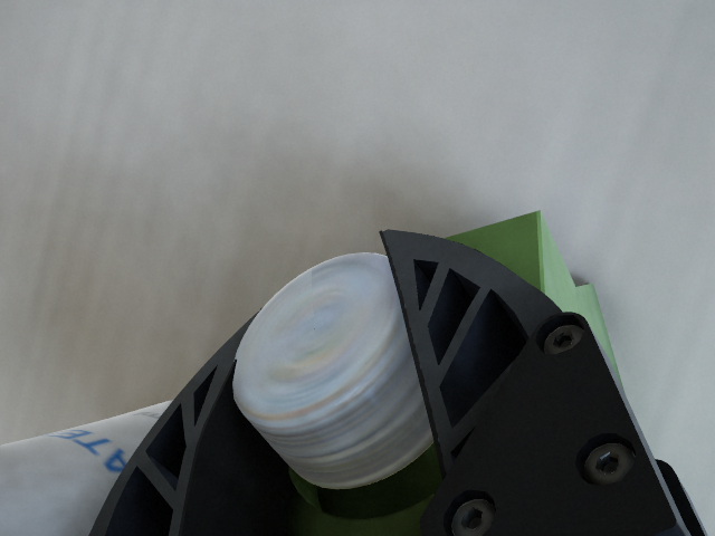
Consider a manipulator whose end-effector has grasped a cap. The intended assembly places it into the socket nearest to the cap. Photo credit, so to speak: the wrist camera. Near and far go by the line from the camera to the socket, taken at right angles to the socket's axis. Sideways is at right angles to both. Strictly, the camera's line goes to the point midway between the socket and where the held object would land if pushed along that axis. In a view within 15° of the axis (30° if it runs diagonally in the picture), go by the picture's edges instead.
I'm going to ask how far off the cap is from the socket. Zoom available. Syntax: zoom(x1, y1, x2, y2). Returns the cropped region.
zoom(170, 136, 570, 536)
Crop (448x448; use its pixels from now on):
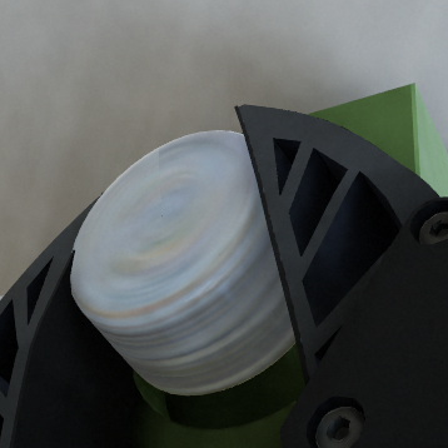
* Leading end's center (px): [228, 289]
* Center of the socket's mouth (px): [242, 309]
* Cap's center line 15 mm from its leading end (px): [181, 237]
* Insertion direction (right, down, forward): [0.46, 0.67, 0.58]
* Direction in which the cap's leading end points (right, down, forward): [0.52, 0.65, 0.55]
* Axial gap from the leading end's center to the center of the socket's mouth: 3.3 mm
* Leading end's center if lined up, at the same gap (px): [233, 298]
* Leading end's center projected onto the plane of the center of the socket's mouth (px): [237, 301]
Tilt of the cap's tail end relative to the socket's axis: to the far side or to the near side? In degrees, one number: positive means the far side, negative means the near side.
3
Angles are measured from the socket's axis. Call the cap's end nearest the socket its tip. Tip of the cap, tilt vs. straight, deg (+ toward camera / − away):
3°
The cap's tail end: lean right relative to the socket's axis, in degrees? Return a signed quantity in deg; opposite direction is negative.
-4
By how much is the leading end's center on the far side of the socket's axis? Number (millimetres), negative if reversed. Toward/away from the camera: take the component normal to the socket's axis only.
2.5
